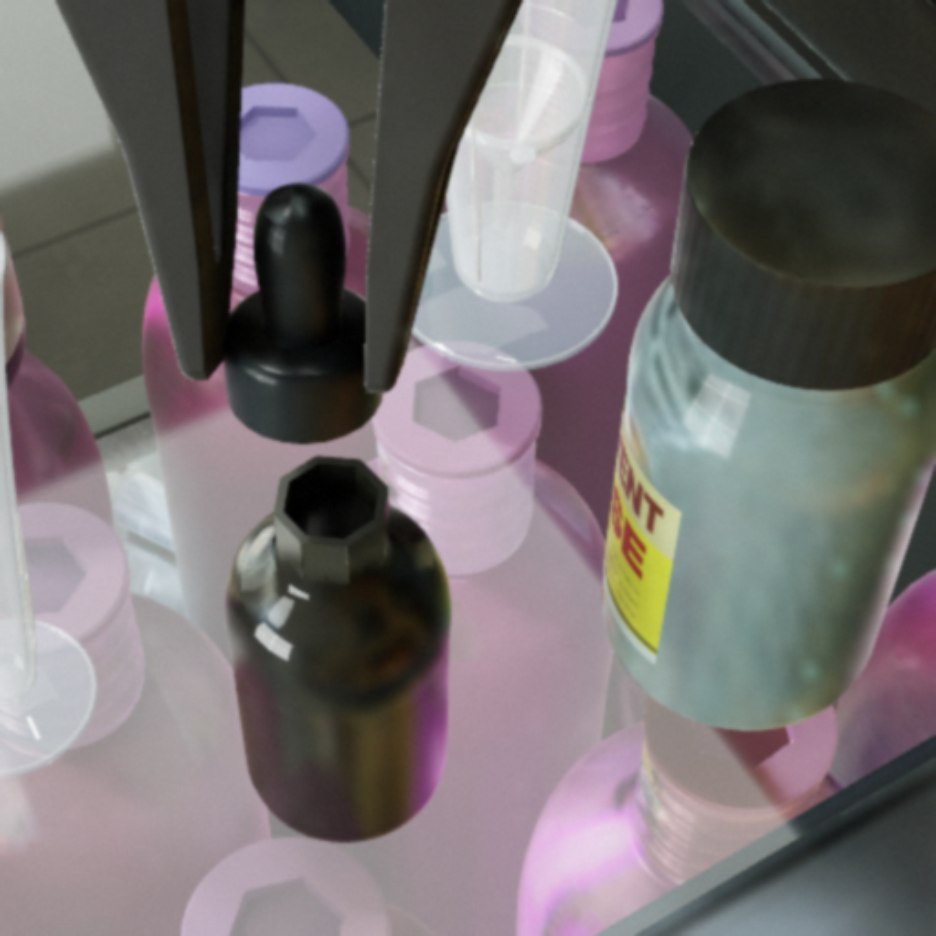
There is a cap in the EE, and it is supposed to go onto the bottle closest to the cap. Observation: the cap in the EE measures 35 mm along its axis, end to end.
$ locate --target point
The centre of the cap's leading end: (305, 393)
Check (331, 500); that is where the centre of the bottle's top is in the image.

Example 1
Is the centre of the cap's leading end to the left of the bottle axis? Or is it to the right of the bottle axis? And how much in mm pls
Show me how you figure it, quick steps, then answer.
Leading end at (305, 393), bottle at (331, 500)
Gap along the axis ≈ 19.0 mm
Pushed straight on, it lands at (311, 475)
Its miss has a component of 18.0 px to the left
Scale that way ≈ 6.84 px/mm
Offset = 18.0 / 6.84 = 2.6 mm
=> left, 2.6 mm
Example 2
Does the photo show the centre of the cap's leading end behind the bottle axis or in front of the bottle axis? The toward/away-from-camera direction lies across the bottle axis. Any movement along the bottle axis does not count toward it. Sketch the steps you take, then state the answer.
Leading end at (305, 393), bottle at (331, 500)
Gap along the axis ≈ 19.0 mm
Pushed straight on, it lands at (311, 475)
Its miss has a component of 26.0 px away from the viewer
Scale that way ≈ 5.43 px/mm
Offset = 26.0 / 5.43 = 4.8 mm
=> behind
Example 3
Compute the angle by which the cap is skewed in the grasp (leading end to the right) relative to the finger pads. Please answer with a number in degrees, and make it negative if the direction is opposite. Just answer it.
-1
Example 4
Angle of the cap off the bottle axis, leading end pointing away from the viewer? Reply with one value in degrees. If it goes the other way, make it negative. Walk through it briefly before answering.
If it were straight, the cap would be seen about 40° from end-on
It's seen about 46° from end-on
Its upper end leans 46 - 40 = 6° away from the viewer, so its leading end points toward the viewer
=> -6
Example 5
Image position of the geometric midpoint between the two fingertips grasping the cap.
(293, 376)
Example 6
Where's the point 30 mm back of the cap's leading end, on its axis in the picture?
(299, 225)
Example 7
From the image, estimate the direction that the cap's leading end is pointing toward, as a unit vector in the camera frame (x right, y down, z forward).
[-0.03, 0.69, 0.72]
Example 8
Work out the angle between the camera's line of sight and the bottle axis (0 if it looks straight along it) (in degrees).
37°
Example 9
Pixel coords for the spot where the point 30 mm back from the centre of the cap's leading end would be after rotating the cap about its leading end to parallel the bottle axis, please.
(294, 242)
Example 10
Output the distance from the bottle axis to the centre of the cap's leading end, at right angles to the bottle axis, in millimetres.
5.5 mm
